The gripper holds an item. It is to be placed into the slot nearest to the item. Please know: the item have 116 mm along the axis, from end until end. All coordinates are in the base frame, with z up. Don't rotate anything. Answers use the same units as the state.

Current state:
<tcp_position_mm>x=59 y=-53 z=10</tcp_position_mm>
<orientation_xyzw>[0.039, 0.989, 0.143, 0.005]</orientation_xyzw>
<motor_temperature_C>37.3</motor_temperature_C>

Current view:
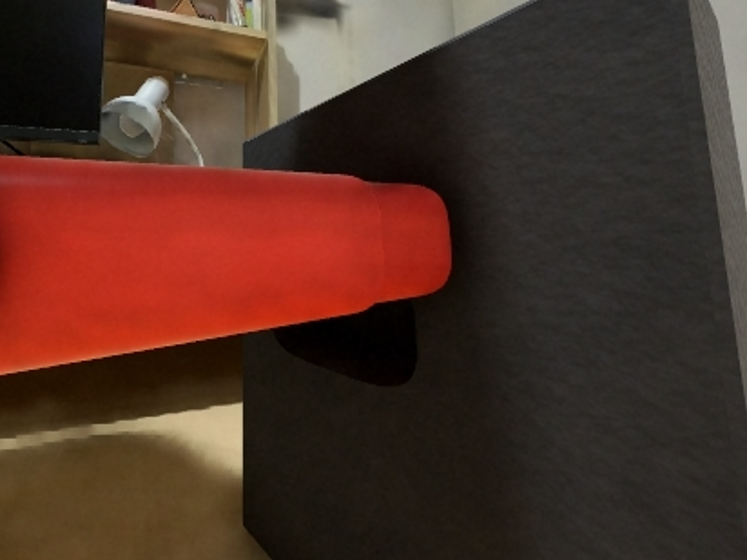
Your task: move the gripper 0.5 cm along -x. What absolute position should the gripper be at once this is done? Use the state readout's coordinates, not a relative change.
x=54 y=-53 z=10
